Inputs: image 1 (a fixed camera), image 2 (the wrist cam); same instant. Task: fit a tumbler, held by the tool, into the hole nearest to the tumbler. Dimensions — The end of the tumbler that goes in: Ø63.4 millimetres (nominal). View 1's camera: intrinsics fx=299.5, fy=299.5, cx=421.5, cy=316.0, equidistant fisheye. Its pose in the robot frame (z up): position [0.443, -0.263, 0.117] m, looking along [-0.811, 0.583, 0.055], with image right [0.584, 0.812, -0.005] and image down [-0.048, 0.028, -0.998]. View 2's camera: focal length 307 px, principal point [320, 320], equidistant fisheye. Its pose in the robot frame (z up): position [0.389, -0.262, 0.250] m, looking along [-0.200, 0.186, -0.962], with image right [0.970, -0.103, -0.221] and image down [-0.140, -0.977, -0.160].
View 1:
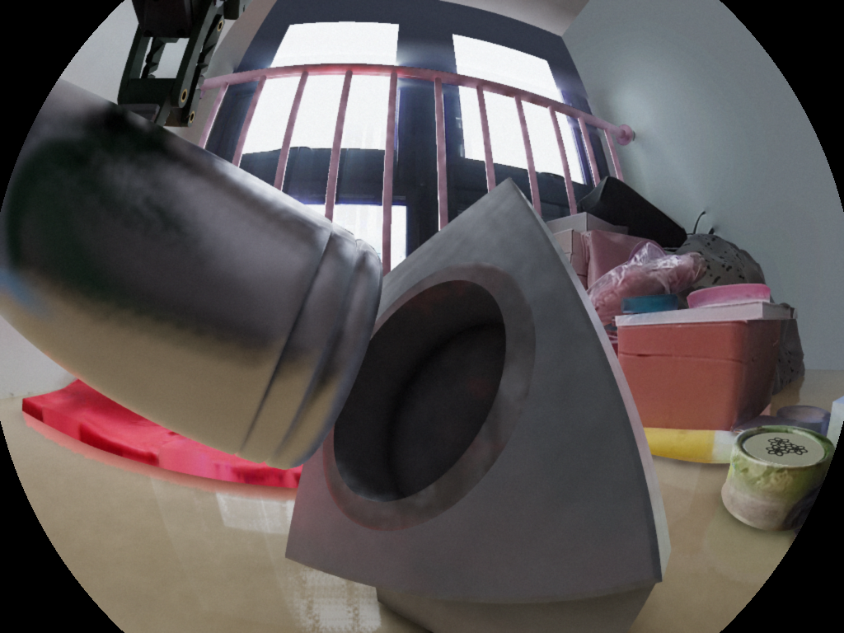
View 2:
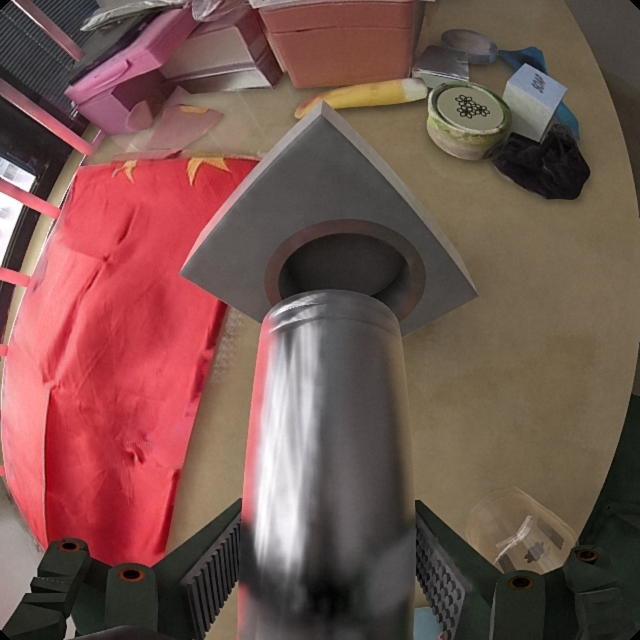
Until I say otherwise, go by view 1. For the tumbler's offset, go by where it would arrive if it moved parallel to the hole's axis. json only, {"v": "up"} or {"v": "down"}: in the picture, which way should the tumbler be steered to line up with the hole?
{"v": "up"}
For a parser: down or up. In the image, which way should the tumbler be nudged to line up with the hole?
up
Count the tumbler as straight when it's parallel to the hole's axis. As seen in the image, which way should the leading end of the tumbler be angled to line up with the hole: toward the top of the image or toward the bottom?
bottom
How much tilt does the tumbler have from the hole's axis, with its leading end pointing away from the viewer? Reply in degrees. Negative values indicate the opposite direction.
-0.8
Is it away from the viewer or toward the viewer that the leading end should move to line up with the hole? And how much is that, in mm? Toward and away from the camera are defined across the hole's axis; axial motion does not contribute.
Toward, 8.0 mm
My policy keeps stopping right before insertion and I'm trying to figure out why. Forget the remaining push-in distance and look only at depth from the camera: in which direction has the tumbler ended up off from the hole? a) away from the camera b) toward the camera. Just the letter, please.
a
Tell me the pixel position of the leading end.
[321, 355]
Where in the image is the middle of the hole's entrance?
[400, 379]
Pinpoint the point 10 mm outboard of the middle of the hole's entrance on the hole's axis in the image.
[371, 362]
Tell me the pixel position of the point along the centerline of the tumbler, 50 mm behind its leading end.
[155, 272]
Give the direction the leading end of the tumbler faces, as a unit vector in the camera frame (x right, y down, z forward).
[0.76, 0.42, 0.49]
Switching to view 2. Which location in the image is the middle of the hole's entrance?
[345, 289]
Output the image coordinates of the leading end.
[330, 329]
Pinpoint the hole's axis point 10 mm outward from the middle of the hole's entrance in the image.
[346, 304]
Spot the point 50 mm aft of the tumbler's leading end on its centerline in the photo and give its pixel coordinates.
[329, 437]
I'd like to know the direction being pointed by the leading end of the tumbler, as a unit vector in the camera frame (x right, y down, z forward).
[0.02, -0.84, 0.55]
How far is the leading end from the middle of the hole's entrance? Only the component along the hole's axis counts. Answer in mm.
20.2 mm
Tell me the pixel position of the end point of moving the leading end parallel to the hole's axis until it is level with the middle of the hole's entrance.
[330, 297]
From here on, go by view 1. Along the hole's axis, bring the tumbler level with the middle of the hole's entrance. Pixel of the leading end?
[379, 388]
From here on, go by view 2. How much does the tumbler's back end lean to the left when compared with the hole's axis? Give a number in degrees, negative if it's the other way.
0.3
